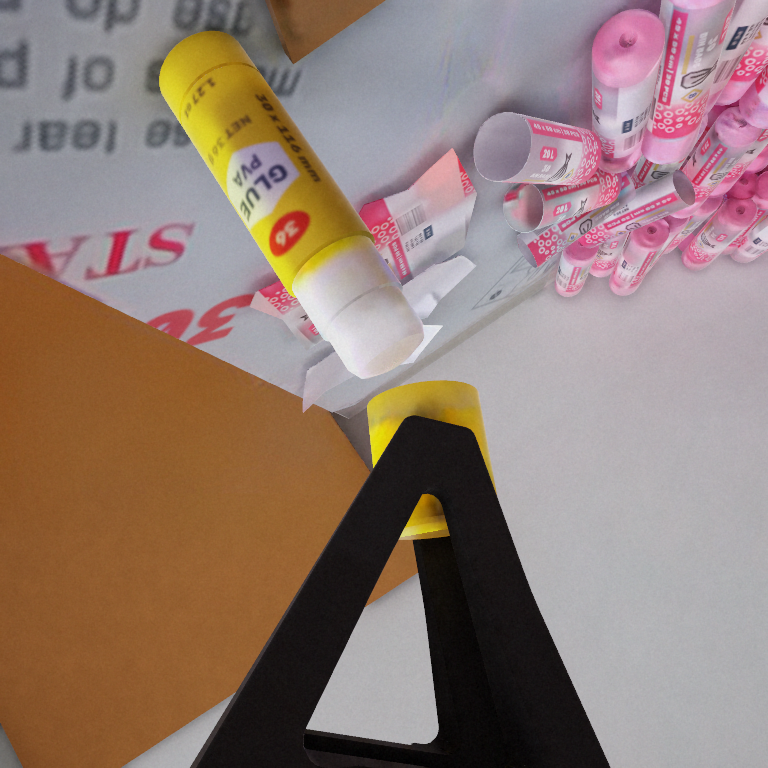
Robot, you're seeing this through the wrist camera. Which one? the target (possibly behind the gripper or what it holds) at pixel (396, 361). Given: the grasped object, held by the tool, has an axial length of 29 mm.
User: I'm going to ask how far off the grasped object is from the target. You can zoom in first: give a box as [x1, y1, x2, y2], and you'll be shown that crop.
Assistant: [320, 290, 600, 570]
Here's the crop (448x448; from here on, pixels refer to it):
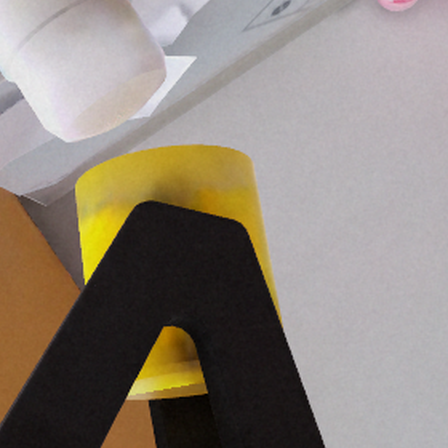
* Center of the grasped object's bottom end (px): [164, 179]
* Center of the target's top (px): [121, 114]
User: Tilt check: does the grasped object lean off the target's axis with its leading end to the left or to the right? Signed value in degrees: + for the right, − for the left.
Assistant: 24
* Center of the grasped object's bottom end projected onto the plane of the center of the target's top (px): [120, 114]
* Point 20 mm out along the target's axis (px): [198, 228]
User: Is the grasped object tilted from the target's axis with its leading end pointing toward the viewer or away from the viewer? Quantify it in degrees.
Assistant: Away, 12 degrees
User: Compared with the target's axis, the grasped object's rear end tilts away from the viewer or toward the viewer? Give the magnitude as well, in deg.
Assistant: Toward, 12 degrees
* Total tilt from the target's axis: 27 degrees
